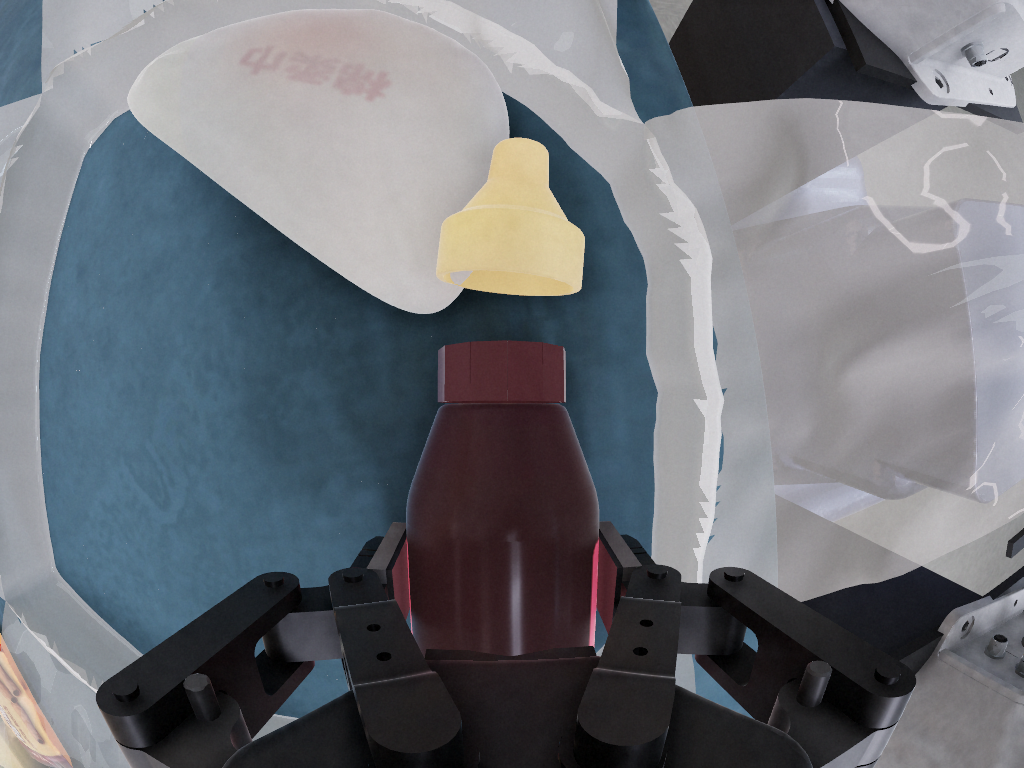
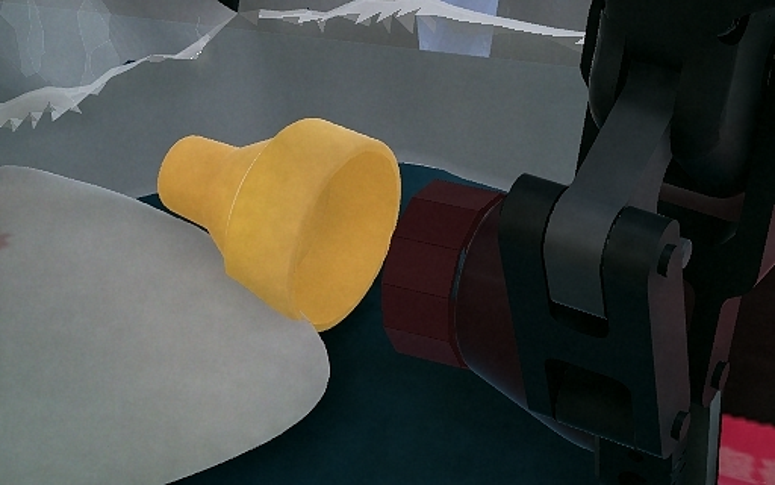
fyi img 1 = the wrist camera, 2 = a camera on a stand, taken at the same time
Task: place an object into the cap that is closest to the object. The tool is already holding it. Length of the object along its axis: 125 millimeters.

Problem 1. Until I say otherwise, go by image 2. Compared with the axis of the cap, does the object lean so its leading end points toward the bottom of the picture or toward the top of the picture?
down
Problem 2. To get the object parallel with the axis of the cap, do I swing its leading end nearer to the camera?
yes
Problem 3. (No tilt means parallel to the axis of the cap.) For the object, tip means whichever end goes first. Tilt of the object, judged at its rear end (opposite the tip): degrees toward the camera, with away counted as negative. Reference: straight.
2°
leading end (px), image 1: [502, 350]
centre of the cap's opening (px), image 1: [508, 284]
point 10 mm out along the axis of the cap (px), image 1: [505, 317]
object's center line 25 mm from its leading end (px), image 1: [502, 436]
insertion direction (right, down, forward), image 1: [0.09, -0.99, -0.04]
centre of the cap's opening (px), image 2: [346, 238]
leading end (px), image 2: [425, 267]
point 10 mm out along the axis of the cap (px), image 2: [386, 254]
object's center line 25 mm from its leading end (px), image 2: [534, 292]
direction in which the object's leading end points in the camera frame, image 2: [-0.87, -0.20, 0.46]
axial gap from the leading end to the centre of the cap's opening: 2.0 cm
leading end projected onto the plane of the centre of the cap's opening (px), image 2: [346, 235]
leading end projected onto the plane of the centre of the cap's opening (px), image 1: [508, 283]
